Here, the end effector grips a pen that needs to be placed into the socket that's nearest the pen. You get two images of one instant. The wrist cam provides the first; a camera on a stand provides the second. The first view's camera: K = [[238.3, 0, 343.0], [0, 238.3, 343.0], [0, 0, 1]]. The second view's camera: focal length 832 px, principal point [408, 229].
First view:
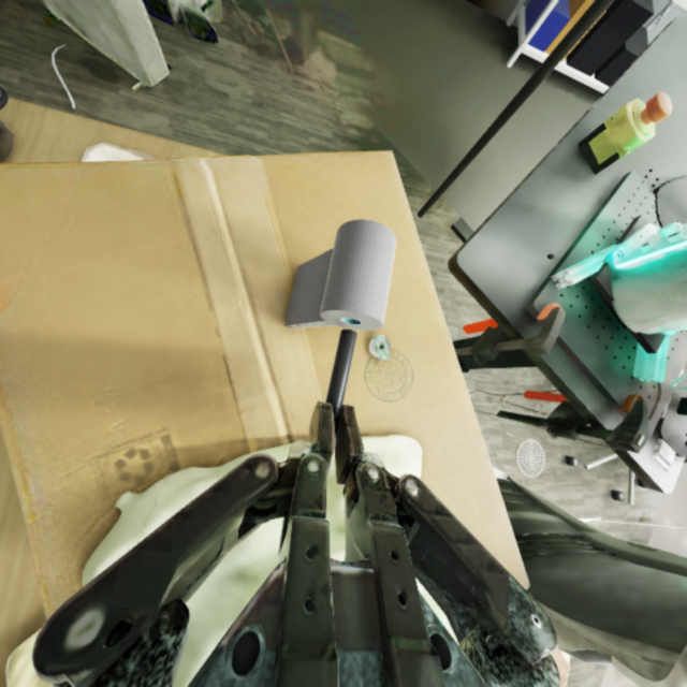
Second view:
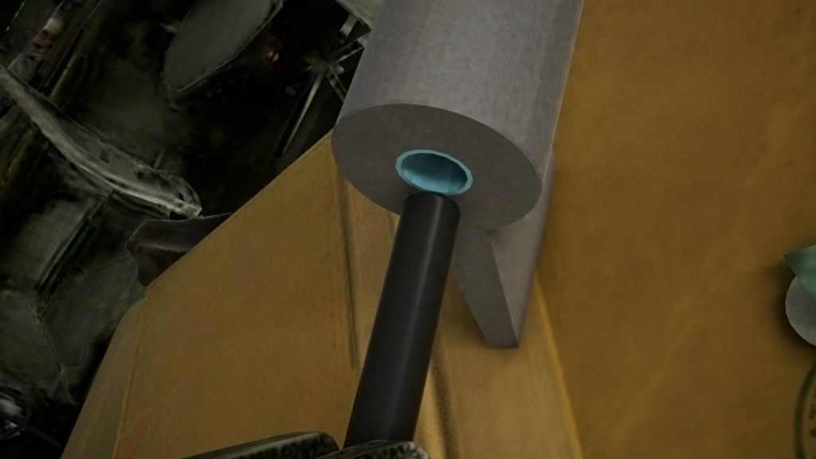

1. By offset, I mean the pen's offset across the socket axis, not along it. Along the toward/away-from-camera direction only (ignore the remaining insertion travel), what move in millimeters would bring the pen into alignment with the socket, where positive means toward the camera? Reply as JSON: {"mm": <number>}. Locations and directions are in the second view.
{"mm": 1}
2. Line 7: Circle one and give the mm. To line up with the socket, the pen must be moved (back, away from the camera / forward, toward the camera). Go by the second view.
Forward, toward the camera, 1 mm
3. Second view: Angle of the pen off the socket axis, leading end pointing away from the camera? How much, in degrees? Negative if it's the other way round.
-3
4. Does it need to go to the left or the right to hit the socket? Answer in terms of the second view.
left
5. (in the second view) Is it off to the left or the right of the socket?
right
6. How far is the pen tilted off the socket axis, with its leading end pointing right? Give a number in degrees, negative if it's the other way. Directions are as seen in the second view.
-3
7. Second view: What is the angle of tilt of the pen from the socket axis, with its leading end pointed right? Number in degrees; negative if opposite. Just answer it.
-3
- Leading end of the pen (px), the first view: [349, 330]
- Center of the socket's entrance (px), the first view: [351, 321]
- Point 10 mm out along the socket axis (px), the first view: [348, 336]
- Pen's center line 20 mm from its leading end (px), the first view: [343, 361]
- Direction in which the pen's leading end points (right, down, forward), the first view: [0.20, -0.97, 0.10]
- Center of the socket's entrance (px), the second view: [433, 173]
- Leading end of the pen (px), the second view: [433, 201]
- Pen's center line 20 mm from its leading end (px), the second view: [410, 302]
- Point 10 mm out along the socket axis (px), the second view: [420, 218]
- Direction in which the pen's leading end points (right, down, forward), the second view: [0.21, -0.88, 0.43]
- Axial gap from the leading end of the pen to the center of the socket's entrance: 5 mm
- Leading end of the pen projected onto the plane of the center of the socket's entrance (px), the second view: [440, 177]
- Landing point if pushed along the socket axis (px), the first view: [351, 322]
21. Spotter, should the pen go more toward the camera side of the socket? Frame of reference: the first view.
Yes
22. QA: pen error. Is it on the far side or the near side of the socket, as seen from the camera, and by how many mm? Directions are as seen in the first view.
Far side, 2 mm
